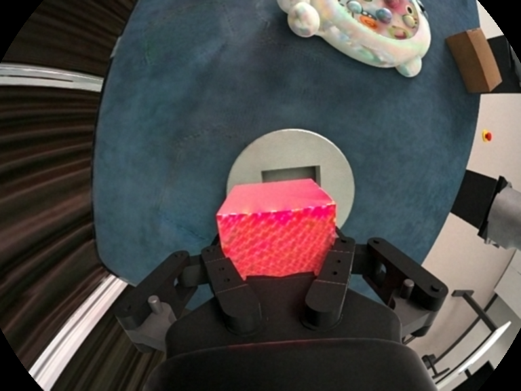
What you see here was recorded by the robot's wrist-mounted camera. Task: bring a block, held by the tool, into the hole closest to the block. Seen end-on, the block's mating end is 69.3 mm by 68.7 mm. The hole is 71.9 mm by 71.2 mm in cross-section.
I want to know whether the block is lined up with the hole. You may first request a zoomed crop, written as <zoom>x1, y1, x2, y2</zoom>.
<zoom>190, 120, 370, 300</zoom>
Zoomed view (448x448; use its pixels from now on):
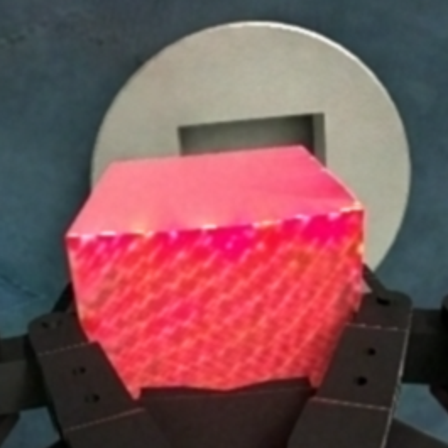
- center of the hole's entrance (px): (255, 191)
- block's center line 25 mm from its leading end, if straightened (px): (215, 277)
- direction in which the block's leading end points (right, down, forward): [0.04, -0.27, 0.96]

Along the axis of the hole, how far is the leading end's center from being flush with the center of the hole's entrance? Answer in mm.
Unclear at this size: about 42 to 67 mm. A closer look would help.
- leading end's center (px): (213, 245)
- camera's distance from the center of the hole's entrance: 24.4 cm
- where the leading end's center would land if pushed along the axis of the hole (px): (209, 192)
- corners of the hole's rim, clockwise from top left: (174, 126), (324, 112), (327, 251), (190, 264)

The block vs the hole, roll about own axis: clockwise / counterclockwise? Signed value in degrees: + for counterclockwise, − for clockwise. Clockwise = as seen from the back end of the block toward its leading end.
-1

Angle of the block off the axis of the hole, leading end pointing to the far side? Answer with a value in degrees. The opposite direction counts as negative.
2

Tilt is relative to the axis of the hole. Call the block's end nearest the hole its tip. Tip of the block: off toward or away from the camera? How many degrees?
Away, 2°
